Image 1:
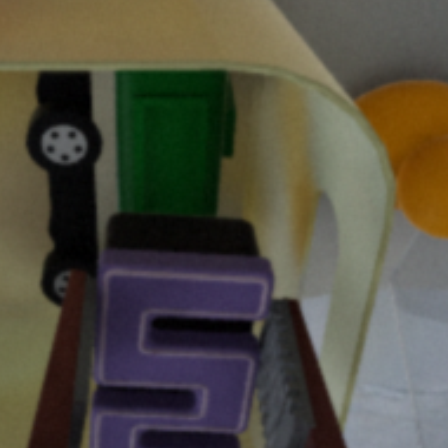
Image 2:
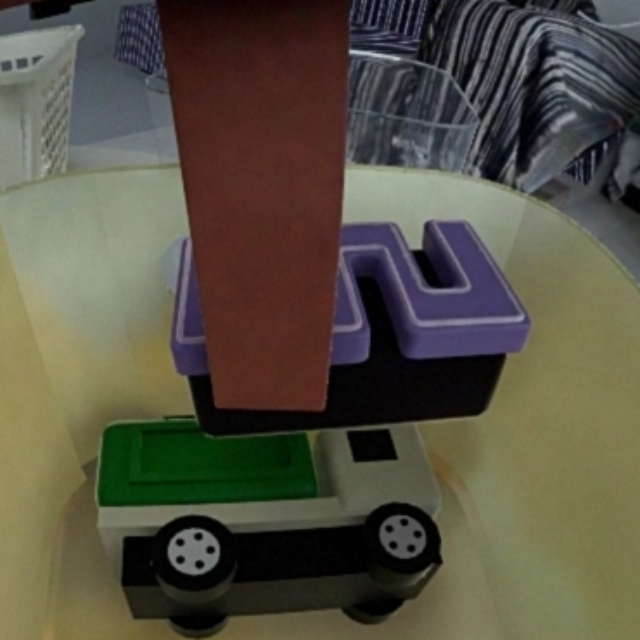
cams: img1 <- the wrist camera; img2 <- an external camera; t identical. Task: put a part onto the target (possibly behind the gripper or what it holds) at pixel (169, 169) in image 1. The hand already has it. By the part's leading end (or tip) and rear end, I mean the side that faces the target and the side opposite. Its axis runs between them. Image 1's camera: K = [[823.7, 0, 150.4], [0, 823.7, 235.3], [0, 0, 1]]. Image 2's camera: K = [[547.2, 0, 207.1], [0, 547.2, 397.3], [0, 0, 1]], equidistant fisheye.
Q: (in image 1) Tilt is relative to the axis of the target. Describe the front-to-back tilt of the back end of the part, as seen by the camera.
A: Leaning toward the camera
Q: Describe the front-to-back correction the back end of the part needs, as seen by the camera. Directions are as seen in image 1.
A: Leaning away from the camera
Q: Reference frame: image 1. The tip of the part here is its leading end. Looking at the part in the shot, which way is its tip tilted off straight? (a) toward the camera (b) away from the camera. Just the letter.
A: b
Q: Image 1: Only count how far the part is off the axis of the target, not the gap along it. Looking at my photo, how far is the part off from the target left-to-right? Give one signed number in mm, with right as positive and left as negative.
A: -1.7 mm
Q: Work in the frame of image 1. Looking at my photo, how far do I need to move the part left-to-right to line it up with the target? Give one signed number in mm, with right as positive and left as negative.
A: +1.7 mm
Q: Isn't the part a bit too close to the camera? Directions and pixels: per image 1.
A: No
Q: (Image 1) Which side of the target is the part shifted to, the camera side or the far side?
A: The far side, 29.1 mm.
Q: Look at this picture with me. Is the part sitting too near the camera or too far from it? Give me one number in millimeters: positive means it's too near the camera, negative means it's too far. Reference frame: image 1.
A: -29.1 mm
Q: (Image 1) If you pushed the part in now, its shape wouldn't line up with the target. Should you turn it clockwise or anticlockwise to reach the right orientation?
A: Turn it anticlockwise.
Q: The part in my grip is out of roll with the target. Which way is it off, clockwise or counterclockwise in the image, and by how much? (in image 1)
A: Clockwise, by 4°.
